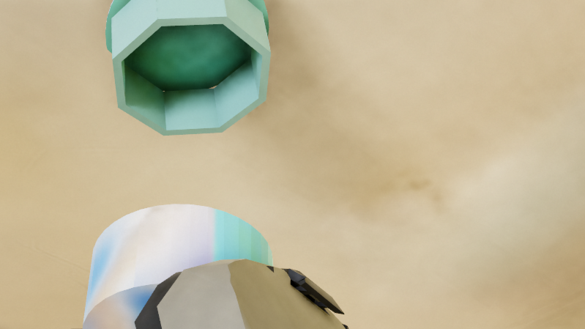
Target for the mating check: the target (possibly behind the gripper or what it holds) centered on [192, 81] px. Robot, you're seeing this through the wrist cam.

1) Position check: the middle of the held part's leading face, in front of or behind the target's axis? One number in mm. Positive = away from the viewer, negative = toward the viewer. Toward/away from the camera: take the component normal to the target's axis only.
15

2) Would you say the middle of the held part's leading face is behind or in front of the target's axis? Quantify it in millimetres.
behind, 15 mm

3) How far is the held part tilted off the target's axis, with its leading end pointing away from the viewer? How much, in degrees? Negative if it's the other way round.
-1.6

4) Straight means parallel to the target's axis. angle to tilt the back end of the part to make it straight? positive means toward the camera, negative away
+1.6°
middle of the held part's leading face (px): (181,265)
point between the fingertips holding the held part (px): (187,294)
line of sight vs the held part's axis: 57.9°
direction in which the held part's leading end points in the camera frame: [-0.01, -0.81, 0.59]
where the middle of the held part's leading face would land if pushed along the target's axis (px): (173,142)
